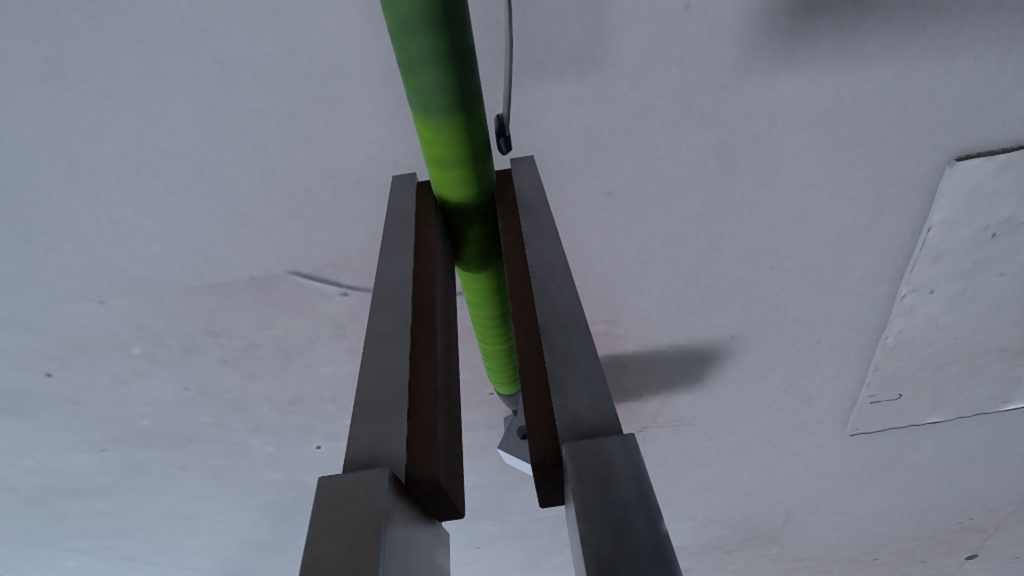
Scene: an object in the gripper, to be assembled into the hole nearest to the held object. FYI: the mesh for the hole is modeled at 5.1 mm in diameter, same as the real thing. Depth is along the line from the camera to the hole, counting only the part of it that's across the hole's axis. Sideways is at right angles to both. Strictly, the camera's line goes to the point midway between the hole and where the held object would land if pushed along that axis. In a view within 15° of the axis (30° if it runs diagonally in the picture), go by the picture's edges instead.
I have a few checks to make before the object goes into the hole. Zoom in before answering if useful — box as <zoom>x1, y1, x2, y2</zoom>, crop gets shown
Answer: <zoom>460, 380, 580, 500</zoom>
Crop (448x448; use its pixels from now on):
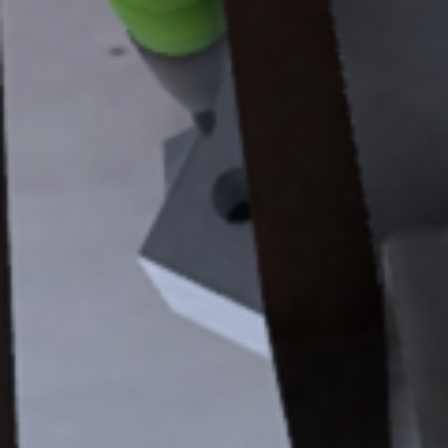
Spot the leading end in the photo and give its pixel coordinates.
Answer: (207, 136)
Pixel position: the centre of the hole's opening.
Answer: (237, 195)
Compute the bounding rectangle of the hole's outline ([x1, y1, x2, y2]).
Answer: [210, 168, 265, 223]
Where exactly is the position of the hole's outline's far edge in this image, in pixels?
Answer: (226, 170)
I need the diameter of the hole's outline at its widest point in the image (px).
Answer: 56 px
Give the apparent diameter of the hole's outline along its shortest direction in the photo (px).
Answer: 54 px
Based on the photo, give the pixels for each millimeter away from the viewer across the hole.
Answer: 10.8
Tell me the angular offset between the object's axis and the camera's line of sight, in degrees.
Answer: 24 degrees
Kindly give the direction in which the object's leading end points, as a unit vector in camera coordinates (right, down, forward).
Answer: [0.09, 0.62, 0.78]
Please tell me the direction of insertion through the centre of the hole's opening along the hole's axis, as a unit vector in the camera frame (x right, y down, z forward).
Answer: [0.14, 0.53, 0.83]
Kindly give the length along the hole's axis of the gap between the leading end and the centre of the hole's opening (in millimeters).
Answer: 25.4 mm
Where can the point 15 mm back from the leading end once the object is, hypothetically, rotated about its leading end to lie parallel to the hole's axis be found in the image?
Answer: (179, 72)
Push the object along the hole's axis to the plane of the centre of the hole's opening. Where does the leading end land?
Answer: (245, 221)
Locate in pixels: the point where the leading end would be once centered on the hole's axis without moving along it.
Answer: (199, 107)
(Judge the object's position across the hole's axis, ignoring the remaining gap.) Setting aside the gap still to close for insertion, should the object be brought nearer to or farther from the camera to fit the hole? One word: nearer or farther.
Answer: farther
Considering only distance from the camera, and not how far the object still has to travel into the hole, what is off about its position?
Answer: It is too close to the camera
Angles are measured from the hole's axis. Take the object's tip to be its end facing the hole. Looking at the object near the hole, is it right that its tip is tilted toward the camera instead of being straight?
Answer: Yes
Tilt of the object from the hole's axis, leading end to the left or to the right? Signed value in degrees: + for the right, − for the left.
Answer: -5
